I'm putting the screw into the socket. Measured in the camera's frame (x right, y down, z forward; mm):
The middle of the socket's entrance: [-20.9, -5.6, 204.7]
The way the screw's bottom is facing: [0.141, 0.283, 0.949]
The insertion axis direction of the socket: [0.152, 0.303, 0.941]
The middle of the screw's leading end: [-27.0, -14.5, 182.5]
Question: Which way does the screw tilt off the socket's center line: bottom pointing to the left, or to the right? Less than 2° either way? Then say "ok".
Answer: ok
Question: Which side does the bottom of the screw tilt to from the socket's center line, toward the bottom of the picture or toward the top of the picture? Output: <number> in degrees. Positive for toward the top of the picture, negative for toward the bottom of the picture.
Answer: +1
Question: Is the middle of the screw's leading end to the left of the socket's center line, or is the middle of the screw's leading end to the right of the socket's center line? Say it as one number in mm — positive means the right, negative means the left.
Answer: -2.4
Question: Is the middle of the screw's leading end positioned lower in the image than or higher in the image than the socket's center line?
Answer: higher
